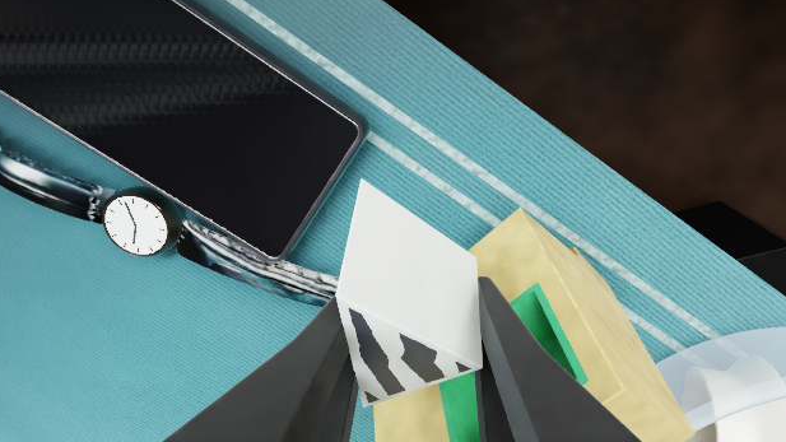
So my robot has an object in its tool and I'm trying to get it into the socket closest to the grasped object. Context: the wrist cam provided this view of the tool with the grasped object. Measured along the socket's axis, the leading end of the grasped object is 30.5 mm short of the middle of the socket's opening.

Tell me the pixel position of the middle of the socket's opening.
[499, 369]
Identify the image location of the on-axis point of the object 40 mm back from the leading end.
[294, 268]
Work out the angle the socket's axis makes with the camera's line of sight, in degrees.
40°
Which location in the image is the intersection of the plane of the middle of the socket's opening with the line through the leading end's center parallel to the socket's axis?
[491, 367]
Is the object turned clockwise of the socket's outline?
Yes.
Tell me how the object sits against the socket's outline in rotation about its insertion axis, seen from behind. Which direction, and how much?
Clockwise, 16 degrees
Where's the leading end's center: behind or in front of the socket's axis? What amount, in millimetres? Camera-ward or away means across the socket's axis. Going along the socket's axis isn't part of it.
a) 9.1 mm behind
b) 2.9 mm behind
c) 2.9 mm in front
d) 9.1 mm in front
b
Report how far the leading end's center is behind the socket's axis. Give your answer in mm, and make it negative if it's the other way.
2.9
